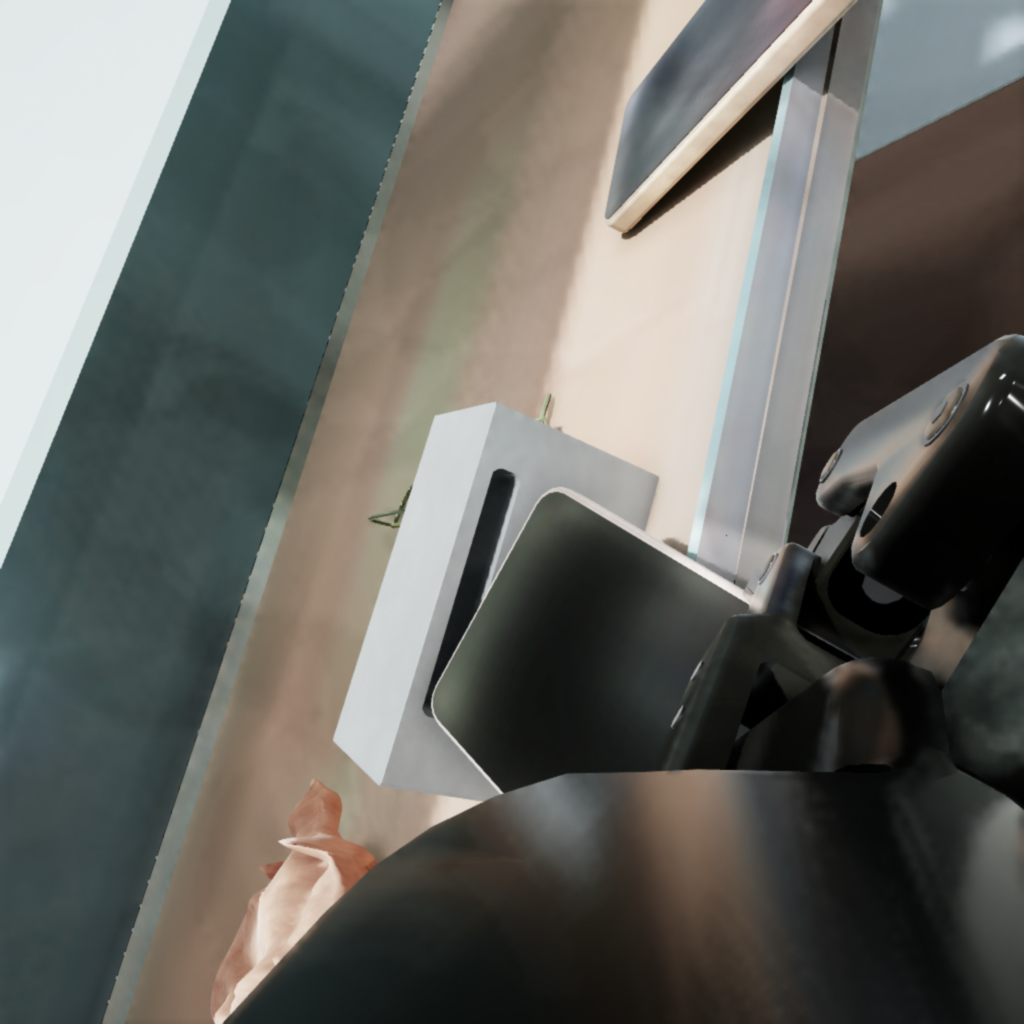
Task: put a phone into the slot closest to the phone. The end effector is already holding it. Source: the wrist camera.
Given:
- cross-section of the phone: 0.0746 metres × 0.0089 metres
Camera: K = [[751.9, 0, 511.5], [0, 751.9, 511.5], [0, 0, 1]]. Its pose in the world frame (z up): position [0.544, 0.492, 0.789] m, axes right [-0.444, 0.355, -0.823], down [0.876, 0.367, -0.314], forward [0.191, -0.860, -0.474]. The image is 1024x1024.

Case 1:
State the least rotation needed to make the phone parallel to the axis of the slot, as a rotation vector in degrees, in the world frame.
[16, 6, 19]
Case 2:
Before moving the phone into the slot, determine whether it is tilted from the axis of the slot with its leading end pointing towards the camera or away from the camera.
towards
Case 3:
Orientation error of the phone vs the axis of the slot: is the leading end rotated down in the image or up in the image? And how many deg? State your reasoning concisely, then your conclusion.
Leading end at (492, 596)
50 mm back along its center line: (615, 699)
If it were straight, that would be at (597, 622)
The difference has a component of 72.6 px down in the image
At about 4.41 px/mm, that's 72.6 / 4.41 = 16.5 mm
Its back end leans asin(16.5 / 50) = 19° that way, so its leading end points up in the image
=> 19° up
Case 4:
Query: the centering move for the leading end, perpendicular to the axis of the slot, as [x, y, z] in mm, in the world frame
[0.0, 0.0, 0.1]
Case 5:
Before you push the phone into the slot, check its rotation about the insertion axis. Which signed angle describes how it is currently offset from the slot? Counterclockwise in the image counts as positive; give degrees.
-2°
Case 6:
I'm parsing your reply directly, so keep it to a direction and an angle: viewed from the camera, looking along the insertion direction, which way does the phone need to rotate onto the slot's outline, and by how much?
counterclockwise 2°
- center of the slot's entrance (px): (472, 591)
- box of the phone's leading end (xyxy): [425, 487, 558, 699]
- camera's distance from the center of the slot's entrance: 22.3 cm
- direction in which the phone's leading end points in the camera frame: [-0.60, -0.40, 0.69]
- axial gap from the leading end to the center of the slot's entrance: 12.0 mm
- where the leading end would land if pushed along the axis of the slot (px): (473, 592)
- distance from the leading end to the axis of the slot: 0.1 mm
